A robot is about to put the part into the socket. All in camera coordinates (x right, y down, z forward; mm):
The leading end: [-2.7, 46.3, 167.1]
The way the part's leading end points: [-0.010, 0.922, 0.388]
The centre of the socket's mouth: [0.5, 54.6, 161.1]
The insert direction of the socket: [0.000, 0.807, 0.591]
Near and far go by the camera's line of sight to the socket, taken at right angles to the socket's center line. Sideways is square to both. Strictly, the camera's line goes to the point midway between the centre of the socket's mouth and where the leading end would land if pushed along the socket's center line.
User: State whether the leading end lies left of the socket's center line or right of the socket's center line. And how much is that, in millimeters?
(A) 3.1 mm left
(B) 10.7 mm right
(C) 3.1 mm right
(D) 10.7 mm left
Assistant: A

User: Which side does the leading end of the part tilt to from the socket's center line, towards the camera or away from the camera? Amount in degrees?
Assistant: towards, 13°

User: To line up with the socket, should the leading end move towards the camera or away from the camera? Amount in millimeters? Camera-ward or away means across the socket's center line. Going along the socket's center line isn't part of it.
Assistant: towards, 9.7 mm

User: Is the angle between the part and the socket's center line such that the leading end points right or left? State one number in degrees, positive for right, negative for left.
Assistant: -1
